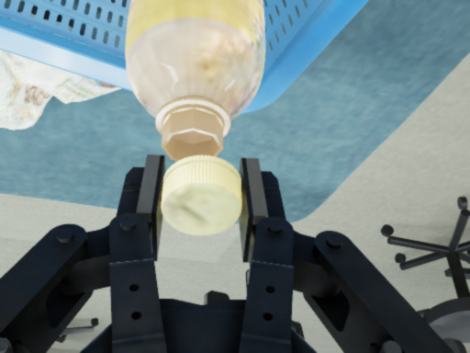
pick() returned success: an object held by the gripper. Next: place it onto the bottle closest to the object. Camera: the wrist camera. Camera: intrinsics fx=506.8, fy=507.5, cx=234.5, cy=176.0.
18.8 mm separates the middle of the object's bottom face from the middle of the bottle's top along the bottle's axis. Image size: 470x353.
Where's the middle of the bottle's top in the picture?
(192, 147)
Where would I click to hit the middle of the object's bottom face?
(202, 184)
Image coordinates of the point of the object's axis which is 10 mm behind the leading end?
(202, 203)
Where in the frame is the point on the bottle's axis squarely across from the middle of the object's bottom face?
(191, 186)
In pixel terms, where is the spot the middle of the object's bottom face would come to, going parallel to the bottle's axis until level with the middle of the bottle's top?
(202, 145)
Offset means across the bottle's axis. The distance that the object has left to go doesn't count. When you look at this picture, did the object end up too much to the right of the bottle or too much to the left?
right
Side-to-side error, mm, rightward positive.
4.1 mm
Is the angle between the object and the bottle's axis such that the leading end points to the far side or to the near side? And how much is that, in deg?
14 degrees to the far side
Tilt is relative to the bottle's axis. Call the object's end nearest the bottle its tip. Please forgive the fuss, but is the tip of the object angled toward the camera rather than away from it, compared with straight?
No
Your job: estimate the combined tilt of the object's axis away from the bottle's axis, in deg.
14
